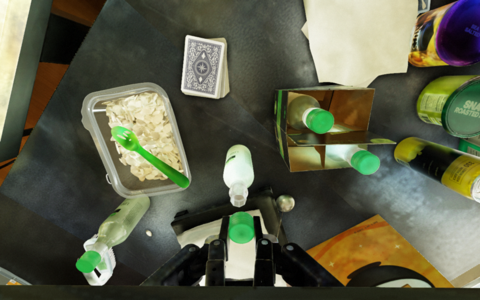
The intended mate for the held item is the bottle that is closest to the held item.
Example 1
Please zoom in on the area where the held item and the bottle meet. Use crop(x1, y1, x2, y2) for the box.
crop(190, 170, 290, 270)
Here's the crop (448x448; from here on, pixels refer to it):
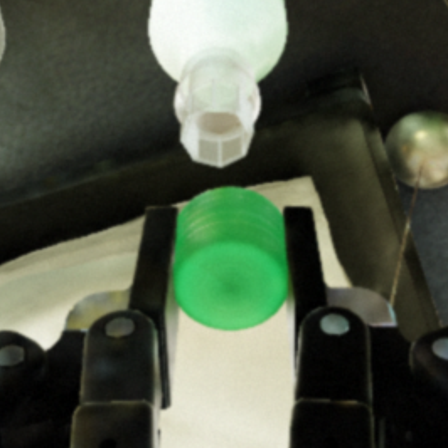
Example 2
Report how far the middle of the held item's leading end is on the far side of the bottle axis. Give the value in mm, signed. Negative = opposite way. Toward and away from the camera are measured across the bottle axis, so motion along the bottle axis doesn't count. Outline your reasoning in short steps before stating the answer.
Leading end at [230, 229], bottle at [217, 136]
Gap along the axis ≈ 45.7 mm
Pushed straight on, it lands at [228, 119]
Its miss has a component of 17.2 px closer to the camera
Scale that way ≈ 3.14 px/mm
Offset = 17.2 / 3.14 = 5.5 mm
So: -5.5
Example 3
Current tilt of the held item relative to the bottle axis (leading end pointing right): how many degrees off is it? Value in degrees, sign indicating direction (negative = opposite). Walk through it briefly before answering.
Leading end at [230, 229]
10 mm back along its center line: [230, 260]
If it were straight, that would be at [231, 260]
The difference has a component of 0.5 px left
At about 4.65 px/mm, that's 0.5 / 4.65 = 0.1 mm
Its rear end leans asin(0.1 / 10) = 1° that way, so its leading end points right
So: +1
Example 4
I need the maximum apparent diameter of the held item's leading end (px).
111
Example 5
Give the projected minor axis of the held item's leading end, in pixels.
91
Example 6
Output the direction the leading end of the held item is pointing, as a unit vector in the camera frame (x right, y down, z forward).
[0.01, -0.33, 0.95]
